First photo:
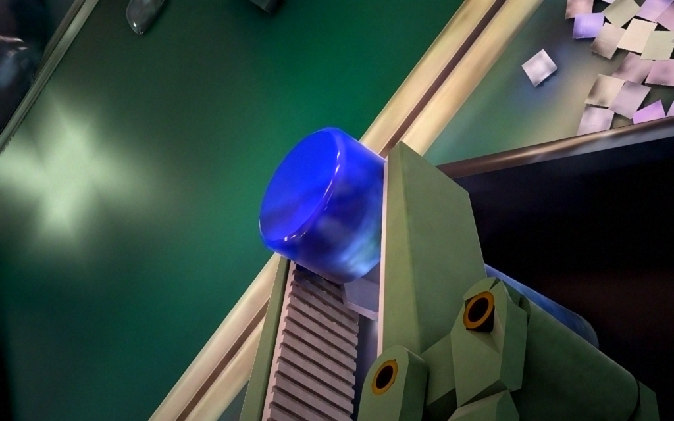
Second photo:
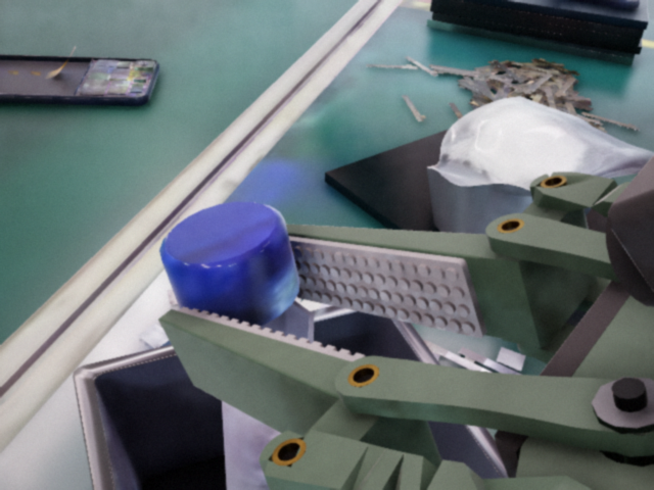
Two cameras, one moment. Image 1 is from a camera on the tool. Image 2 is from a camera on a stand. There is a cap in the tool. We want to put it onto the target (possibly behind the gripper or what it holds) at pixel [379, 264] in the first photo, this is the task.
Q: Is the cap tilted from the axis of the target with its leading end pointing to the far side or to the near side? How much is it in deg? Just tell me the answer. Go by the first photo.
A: 13.4 deg to the near side
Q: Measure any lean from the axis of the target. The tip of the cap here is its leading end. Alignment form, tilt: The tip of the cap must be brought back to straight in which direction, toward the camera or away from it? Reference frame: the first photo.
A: The tip must be brought back 13.4° away from the camera.
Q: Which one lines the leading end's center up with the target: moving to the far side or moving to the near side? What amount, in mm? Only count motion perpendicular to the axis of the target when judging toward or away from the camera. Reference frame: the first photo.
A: 8.1 mm to the near side
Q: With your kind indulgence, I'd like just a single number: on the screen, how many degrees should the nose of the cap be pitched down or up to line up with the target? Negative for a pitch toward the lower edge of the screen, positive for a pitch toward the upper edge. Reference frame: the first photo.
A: +3.3°
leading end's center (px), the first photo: [361, 222]
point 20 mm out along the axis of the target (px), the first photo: [327, 240]
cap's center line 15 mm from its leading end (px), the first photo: [317, 196]
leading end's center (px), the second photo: [240, 294]
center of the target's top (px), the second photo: [265, 326]
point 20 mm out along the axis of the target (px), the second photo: [265, 270]
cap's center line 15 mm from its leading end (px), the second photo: [227, 251]
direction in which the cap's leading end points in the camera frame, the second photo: [0.18, 0.83, 0.53]
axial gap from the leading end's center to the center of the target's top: 4.1 mm
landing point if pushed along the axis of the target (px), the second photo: [240, 305]
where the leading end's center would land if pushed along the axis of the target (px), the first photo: [371, 227]
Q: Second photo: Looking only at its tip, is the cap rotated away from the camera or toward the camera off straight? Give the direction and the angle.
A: Toward the camera, 5.5°
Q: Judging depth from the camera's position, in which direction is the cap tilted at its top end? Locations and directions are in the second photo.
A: Away from the camera's position
